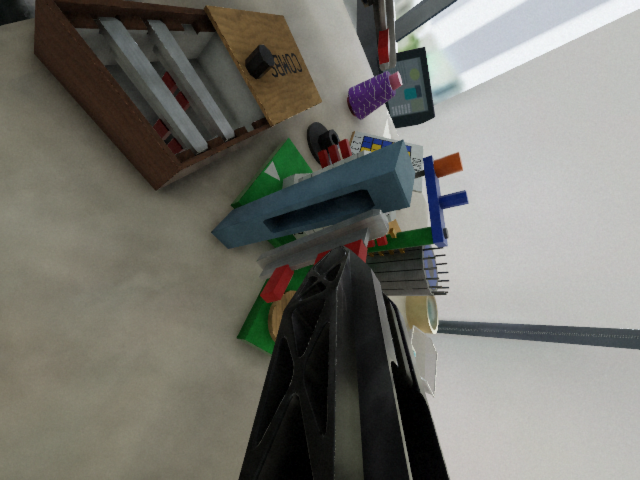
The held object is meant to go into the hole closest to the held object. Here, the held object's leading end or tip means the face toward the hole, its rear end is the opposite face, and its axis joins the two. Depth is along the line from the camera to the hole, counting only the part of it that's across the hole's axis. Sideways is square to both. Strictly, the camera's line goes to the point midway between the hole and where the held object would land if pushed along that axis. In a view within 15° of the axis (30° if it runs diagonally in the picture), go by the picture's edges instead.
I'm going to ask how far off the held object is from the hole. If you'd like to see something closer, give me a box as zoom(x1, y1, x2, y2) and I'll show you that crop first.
zoom(260, 140, 510, 390)
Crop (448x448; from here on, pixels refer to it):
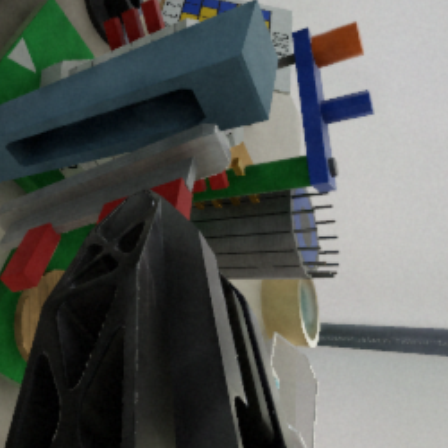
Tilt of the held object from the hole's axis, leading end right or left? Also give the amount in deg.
1.2 degrees left
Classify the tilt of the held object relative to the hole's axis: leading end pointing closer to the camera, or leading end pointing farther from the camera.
Farther
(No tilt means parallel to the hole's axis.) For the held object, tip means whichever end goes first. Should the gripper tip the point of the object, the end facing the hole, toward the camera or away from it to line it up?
Toward the camera
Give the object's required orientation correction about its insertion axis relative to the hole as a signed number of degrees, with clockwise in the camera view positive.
3.2°
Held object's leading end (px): (98, 183)
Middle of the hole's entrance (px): (89, 134)
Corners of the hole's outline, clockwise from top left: (3, 144), (190, 85), (208, 120), (22, 167)
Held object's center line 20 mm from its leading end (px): (79, 226)
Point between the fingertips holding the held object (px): (142, 217)
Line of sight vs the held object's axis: 40.7 degrees
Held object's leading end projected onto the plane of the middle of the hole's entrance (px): (119, 143)
